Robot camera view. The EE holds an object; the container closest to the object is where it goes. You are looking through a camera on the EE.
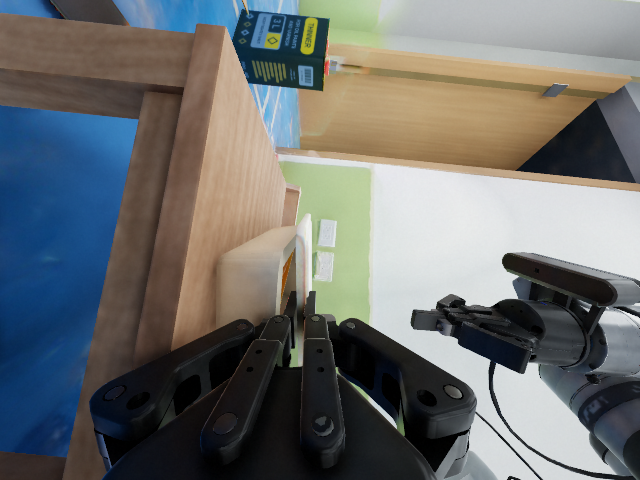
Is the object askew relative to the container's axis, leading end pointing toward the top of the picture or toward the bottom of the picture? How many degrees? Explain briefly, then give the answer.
Leading end at [303, 273]
10 mm back along its center line: [313, 273]
If it were straight, that would be at [313, 274]
The difference has a component of 1.0 px toward the top of the picture
At about 0.94 px/mm, that's 1.0 / 0.94 = 1.1 mm
Its back end leans asin(1.1 / 10) = 6° that way, so its leading end points toward the bottom of the picture
Answer: Down, 6°

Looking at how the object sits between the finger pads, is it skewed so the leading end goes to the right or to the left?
Left

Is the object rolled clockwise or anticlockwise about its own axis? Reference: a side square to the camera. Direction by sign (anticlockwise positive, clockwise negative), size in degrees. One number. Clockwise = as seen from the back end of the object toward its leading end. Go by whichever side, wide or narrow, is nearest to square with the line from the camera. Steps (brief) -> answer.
Across its leading end, its midline runs from [303, 217] to [304, 323]
Square to the camera, that would run from [304, 219] to [303, 332]
So it's rolled about 20° anticlockwise
Answer: 20

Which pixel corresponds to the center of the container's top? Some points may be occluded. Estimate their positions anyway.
[293, 287]

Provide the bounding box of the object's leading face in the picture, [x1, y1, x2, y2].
[295, 212, 307, 396]

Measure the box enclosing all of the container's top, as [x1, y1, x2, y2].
[268, 223, 304, 420]

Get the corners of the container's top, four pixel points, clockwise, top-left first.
[304, 223], [298, 299], [268, 420], [279, 253]

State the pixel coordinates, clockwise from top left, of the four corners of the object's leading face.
[306, 212], [307, 290], [298, 396], [295, 230]

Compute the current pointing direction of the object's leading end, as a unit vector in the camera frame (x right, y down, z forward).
[-1.00, 0.00, -0.03]

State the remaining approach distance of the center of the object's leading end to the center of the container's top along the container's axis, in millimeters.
8.9 mm

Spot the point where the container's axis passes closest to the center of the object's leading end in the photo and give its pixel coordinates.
[301, 288]

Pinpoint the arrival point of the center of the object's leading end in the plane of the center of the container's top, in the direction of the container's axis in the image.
[295, 272]

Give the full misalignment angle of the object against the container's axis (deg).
6°
